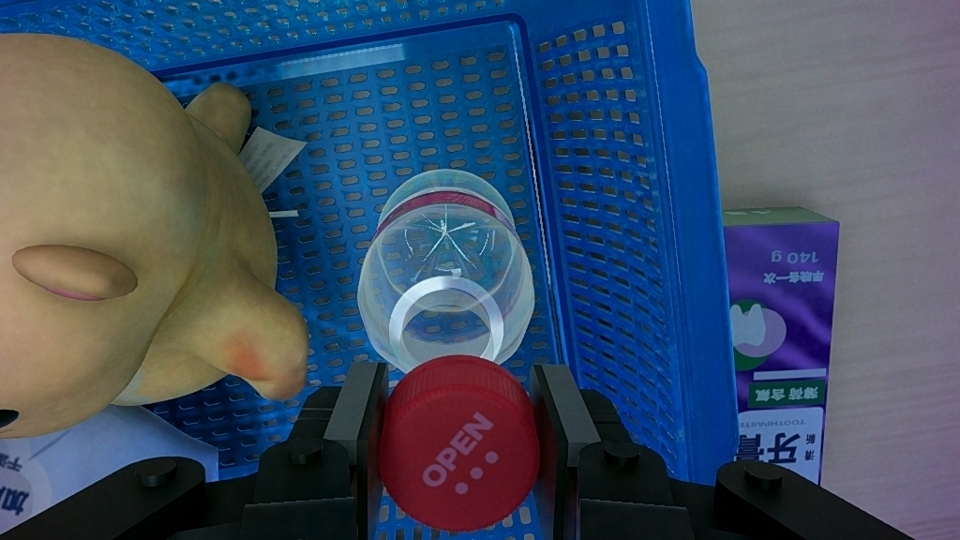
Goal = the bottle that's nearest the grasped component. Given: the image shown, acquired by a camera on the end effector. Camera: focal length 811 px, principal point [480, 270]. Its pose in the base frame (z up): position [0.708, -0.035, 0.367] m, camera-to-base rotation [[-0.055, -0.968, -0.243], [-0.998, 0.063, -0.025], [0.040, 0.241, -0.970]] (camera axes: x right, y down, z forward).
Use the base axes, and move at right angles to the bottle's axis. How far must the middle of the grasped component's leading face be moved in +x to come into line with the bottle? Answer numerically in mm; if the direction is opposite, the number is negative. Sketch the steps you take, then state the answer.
Move right ≈ -2.4 mm, along [-0.05, -1.00, 0.00]
Move away from the camera ≈ 5.3 mm, along [-1.00, 0.05, 0.00]
x: -2.4 × -0.05 + 5.3 × -1.0 = -5.2 mm
Final answer: -5.2

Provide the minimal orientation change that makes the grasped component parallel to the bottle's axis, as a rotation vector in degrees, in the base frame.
[0, 0, 0]

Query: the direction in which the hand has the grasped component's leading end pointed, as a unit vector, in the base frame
[0.00, -0.01, -1.00]

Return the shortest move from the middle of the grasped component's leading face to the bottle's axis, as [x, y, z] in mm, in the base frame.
[-5.2, 2.7, 0.0]

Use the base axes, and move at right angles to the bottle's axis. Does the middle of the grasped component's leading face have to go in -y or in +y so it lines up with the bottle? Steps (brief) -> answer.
Move right ≈ -2.4 mm, along [-0.05, -1.00, 0.00]
Move away from the camera ≈ 5.3 mm, along [-1.00, 0.05, 0.00]
y: -2.4 × -1.0 + 5.3 × 0.05 = 2.7 mm
Final answer: +y

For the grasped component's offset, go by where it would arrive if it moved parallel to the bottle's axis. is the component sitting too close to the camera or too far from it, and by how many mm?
too close to the camera, 5.3 mm

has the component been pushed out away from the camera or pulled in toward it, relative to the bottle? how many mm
pulled in toward the camera, 5.3 mm

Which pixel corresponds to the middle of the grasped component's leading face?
[458, 426]

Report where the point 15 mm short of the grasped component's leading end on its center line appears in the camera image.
[459, 463]

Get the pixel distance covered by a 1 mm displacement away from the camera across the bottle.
3.4

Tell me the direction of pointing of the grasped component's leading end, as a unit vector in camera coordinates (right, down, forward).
[-0.03, -0.24, 0.97]

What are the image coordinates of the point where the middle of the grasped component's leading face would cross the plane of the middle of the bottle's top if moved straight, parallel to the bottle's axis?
[455, 313]

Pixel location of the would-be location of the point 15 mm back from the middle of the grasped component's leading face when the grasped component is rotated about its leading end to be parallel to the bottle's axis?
[460, 463]

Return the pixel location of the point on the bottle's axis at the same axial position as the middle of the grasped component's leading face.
[446, 452]
